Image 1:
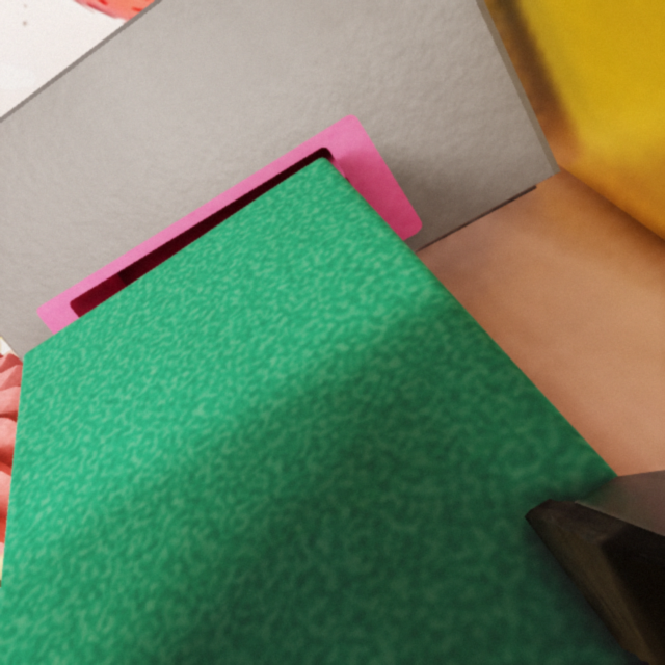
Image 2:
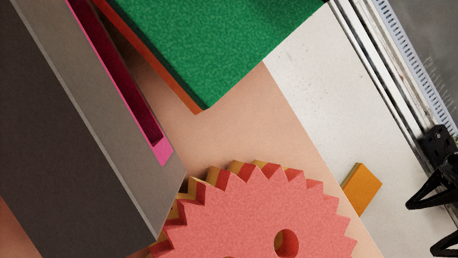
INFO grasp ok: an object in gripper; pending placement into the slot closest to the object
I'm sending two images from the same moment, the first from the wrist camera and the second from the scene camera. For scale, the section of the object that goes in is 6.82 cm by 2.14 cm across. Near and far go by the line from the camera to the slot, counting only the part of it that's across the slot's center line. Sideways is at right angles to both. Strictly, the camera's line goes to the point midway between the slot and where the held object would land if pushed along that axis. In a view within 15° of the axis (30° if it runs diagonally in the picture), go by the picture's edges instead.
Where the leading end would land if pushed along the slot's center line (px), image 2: (114, 65)
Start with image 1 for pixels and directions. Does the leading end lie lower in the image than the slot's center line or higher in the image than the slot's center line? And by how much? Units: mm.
0.3 mm higher
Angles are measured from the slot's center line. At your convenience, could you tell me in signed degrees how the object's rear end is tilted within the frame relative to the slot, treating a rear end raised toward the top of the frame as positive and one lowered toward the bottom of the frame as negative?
-15°
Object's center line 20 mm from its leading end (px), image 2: (180, 21)
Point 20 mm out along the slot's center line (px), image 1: (192, 301)
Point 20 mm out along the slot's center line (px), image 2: (159, 42)
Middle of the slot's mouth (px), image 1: (219, 271)
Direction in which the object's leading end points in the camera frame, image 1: [-0.33, -0.58, 0.74]
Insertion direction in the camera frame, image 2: [-0.88, 0.47, 0.07]
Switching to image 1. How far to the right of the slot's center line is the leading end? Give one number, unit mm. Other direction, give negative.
0.7
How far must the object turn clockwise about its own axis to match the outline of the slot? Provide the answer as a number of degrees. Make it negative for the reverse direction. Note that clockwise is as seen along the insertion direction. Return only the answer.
-1
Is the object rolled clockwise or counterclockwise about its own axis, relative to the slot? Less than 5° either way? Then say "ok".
ok
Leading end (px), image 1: (206, 288)
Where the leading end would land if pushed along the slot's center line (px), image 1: (222, 270)
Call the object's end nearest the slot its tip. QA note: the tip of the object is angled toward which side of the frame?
Left
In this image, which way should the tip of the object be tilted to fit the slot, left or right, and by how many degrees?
Right, 23 degrees
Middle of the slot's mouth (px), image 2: (115, 67)
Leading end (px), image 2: (143, 49)
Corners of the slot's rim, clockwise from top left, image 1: (67, 303), (329, 140), (384, 237), (127, 380)
